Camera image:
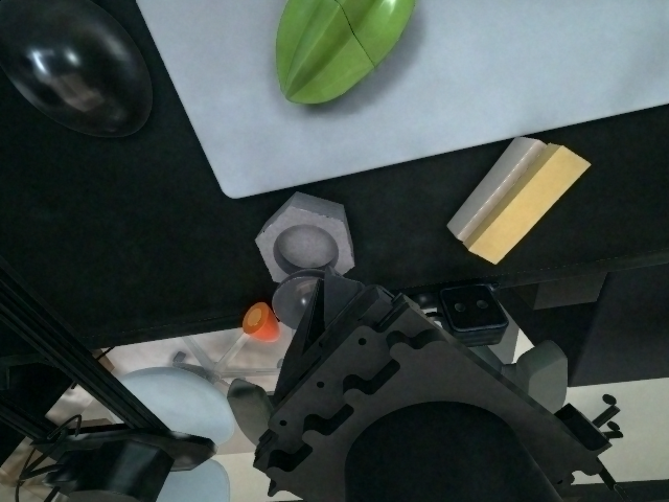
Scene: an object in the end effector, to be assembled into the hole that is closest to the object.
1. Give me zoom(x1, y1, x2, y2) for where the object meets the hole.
zoom(250, 170, 430, 350)
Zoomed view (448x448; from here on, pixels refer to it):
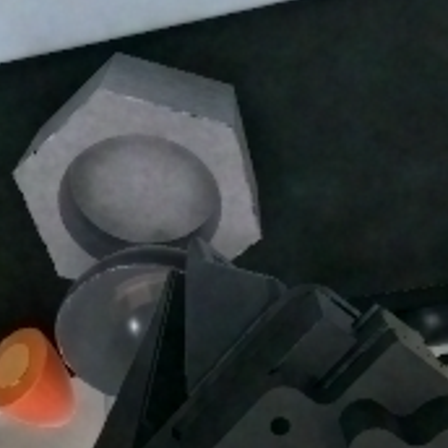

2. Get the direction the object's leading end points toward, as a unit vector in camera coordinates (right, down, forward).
[0.03, -0.53, 0.85]

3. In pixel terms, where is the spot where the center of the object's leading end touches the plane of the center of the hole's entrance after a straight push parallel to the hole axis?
(163, 263)

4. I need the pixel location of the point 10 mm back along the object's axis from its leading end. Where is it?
(157, 300)

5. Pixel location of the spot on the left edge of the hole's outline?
(57, 192)

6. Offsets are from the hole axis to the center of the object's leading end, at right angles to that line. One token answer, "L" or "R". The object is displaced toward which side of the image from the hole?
R

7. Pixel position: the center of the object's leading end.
(160, 278)

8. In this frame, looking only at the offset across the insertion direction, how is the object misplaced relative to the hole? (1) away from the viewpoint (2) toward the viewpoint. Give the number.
1

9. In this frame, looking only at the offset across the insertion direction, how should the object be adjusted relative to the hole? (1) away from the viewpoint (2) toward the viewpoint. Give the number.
2

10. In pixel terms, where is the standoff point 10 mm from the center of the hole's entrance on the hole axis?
(135, 225)

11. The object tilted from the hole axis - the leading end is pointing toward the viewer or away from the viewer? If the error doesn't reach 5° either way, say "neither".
neither

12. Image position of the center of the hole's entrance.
(139, 207)
